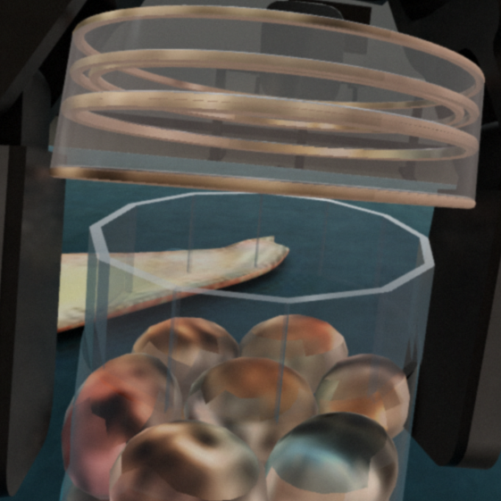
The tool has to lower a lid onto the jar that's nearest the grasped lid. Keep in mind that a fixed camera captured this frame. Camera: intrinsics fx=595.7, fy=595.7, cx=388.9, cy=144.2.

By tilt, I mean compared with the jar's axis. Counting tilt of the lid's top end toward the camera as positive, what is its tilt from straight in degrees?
-14°
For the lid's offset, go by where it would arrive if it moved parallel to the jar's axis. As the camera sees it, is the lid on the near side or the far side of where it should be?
the near side
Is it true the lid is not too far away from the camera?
Yes
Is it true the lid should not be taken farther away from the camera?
No
